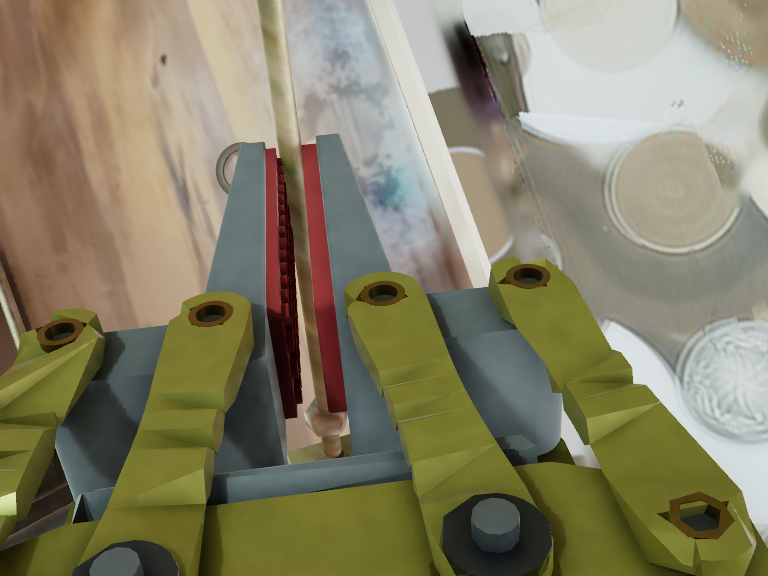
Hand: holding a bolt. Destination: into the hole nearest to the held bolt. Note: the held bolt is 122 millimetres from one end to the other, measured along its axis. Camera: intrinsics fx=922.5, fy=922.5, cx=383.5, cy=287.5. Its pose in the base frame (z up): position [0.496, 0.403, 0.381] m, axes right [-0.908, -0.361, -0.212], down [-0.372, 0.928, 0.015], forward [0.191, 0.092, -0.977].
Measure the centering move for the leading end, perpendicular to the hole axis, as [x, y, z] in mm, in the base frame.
[-1.4, 1.3, 2.9]
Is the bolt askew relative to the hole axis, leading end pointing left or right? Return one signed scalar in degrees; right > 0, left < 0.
-1
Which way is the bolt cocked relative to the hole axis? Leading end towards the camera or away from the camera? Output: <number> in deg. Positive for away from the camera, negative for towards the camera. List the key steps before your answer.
Leading end at (332, 451)
50 mm back along its center line: (310, 290)
If it were straight, that would be at (304, 278)
The difference has a component of 12.0 px towards the camera
At about 2.32 px/mm, that's 12.0 / 2.32 = 5.2 mm
Its back end leans asin(5.2 / 50) = 6° that way, so its leading end points away from the camera
So: 6
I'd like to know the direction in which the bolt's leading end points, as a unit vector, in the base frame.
[-0.24, 0.77, -0.59]
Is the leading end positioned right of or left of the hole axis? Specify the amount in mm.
Right, 0.4 mm
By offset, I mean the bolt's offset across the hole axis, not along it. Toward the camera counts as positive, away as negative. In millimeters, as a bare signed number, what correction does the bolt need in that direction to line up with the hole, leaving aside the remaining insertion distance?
3.4
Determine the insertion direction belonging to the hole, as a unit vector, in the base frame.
[-0.30, 0.80, -0.51]
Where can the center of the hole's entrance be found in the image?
(333, 465)
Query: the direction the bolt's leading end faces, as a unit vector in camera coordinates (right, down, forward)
[0.06, 0.80, 0.60]
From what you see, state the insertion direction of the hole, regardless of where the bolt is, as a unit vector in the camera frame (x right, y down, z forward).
[0.09, 0.85, 0.52]
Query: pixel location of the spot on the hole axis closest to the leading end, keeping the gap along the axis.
(332, 460)
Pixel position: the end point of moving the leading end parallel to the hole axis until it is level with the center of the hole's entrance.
(333, 455)
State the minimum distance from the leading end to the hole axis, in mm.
3.4 mm
